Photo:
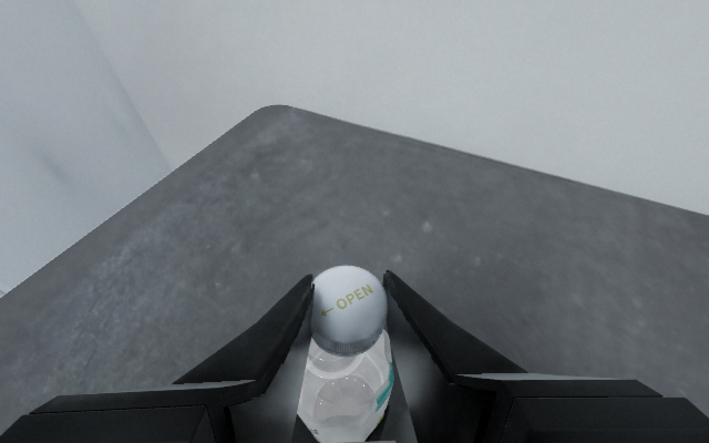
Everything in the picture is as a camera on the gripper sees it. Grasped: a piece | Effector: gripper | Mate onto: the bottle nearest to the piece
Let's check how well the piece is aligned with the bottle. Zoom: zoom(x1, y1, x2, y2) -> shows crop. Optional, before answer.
zoom(280, 280, 440, 440)
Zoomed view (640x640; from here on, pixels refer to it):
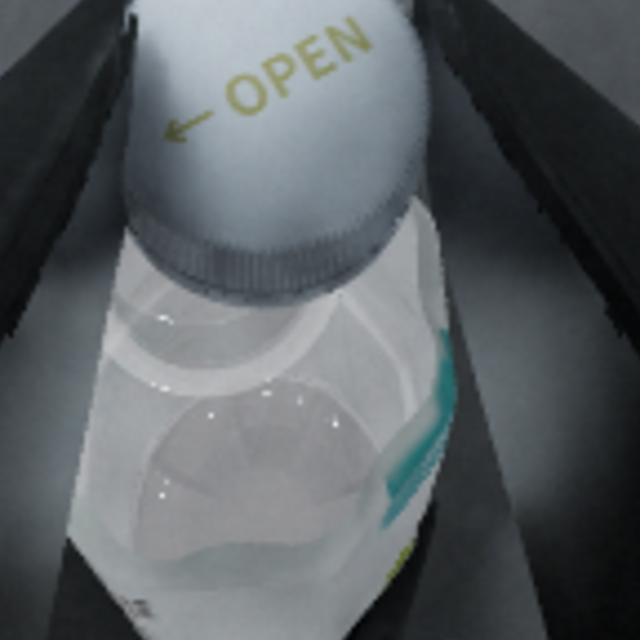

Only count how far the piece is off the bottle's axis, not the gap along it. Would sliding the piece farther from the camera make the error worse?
No

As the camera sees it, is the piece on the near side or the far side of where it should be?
the near side

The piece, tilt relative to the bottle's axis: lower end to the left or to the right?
left

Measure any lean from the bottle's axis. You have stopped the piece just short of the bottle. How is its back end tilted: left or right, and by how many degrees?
Right, 2.9°

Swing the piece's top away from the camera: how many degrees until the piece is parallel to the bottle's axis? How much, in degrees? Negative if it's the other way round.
1.2

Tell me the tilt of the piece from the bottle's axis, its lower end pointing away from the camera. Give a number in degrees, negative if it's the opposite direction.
1.2
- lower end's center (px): (262, 148)
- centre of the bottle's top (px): (203, 204)
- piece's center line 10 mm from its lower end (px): (264, 104)
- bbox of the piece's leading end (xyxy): [108, 10, 416, 310]
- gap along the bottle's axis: 14.9 mm
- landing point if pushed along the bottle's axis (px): (268, 205)
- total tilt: 3.1 degrees
